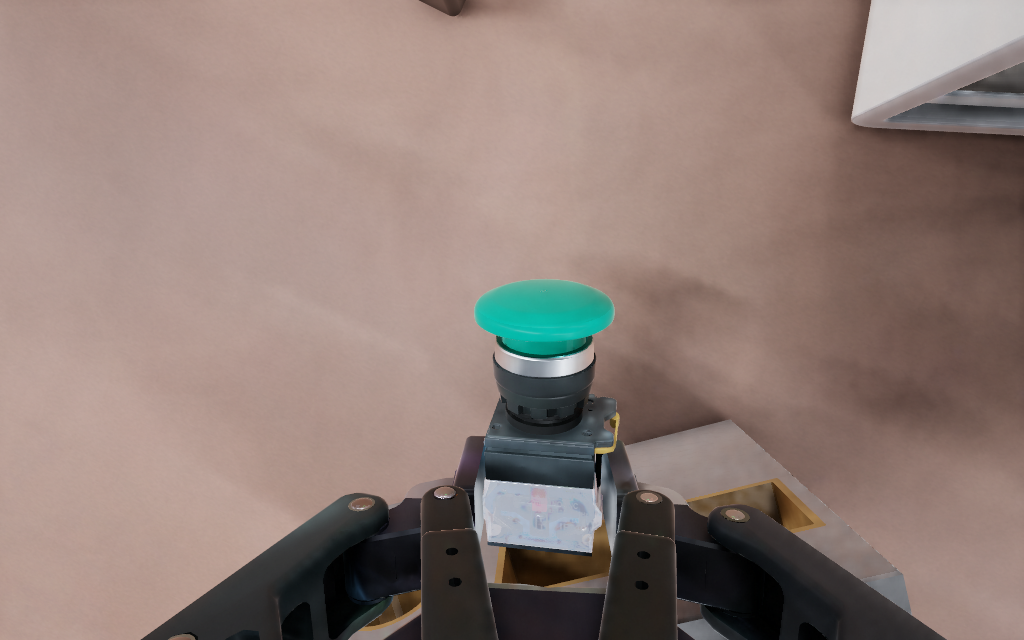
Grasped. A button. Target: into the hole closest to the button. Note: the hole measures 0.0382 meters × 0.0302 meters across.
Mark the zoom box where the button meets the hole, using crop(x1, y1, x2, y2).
crop(260, 130, 770, 640)
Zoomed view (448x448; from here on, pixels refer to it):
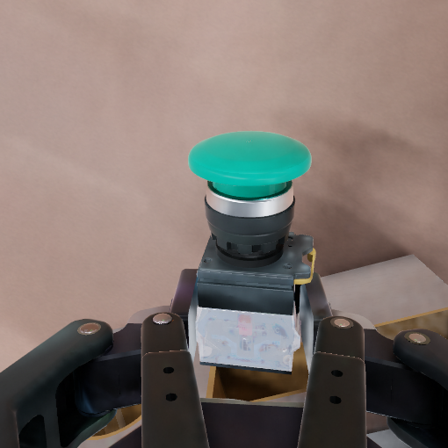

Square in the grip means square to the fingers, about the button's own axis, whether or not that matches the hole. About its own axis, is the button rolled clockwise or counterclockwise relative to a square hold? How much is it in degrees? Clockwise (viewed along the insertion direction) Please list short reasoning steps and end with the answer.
Across its leading end, its midline runs from [207, 339] to [292, 347]
Square in the fingers, that would run from [207, 342] to [292, 344]
So it's rolled about 7° clockwise
Final answer: clockwise, 7°

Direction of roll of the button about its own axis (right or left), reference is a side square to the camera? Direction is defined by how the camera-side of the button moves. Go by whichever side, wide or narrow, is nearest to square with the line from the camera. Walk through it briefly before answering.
Across its leading end, its midline runs from [207, 339] to [292, 347]
Square to the camera, that would run from [207, 342] to [292, 344]
So it's rolled about 6° left
Final answer: left

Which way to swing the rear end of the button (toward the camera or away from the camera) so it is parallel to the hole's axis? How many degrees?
away, 17°

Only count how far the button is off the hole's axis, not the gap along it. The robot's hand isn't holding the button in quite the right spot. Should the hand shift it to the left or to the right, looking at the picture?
It should shift it to the right.

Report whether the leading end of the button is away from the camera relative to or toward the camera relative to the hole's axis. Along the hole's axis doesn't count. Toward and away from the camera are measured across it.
toward

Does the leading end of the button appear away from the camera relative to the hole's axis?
no

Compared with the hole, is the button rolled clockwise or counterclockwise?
clockwise

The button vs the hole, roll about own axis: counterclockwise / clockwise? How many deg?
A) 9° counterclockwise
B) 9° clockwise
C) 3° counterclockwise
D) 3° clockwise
B

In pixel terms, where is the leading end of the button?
[249, 343]

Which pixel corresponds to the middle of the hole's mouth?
[261, 374]

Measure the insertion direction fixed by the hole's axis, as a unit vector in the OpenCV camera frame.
[0.27, 0.96, 0.10]

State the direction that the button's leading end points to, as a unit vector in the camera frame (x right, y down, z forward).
[0.02, 0.93, 0.38]

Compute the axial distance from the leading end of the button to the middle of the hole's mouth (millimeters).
14.8 mm

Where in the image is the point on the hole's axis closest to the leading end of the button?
[251, 339]

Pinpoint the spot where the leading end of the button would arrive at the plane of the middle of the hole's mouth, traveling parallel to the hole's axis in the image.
[260, 379]
